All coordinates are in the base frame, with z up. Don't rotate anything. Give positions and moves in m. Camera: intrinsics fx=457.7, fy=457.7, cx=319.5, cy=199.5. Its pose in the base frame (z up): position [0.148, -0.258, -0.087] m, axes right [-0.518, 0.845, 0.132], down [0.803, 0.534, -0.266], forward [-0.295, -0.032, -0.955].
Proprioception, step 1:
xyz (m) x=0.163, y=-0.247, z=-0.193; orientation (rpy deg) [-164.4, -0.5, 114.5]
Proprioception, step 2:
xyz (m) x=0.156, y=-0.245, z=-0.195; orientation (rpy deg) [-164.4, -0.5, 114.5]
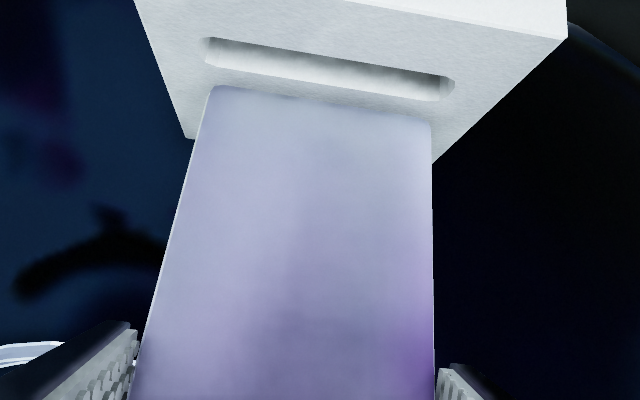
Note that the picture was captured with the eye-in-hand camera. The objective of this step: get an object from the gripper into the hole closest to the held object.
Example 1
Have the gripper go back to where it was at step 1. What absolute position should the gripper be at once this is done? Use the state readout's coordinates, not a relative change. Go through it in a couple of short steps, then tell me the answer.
Now at x=0.156, y=-0.245, z=-0.195
Move by x=0.007, y=-0.002, z=0.002
x: 0.156 + 0.007 = 0.163
y: -0.245 - 0.002 = -0.247
z: -0.195 + 0.002 = -0.193
Final answer: x=0.163, y=-0.247, z=-0.193
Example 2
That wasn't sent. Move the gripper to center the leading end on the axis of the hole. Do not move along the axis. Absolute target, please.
x=0.156, y=-0.246, z=-0.177
